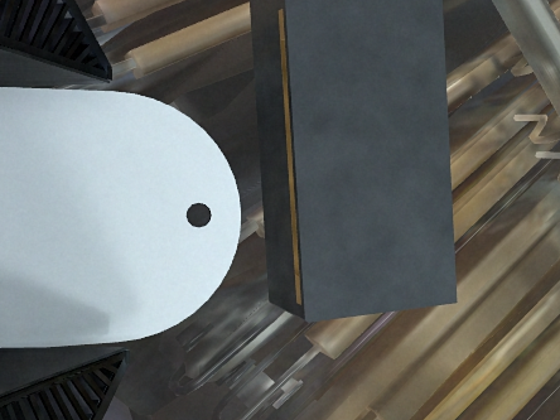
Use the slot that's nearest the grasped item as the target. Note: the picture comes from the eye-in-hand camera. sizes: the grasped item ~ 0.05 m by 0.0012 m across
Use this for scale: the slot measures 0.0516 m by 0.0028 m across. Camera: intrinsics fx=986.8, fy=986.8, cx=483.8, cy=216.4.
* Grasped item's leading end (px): [240, 214]
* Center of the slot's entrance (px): [289, 158]
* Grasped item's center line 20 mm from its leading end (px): [141, 216]
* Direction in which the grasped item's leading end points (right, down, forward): [0.88, -0.02, 0.47]
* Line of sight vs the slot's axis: 74.2°
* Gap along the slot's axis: 12 mm
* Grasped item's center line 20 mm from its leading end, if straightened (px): [141, 222]
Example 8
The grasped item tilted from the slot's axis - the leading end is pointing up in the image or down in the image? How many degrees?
Down, 3.5°
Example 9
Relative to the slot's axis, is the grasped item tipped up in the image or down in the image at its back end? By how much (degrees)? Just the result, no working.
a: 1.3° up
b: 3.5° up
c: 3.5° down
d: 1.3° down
b
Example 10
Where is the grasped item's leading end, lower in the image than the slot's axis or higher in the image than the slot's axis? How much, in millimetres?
Lower, 11 mm
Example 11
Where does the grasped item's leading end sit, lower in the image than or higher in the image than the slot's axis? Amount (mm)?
Lower, 11 mm
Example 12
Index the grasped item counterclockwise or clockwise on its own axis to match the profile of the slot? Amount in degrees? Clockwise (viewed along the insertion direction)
Clockwise, 3.6°
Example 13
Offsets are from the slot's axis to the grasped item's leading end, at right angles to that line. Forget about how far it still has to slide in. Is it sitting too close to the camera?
Yes
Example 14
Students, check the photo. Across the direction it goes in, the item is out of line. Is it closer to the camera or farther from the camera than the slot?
Closer
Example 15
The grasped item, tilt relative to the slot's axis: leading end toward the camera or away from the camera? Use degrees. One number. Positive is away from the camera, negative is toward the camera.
1.2
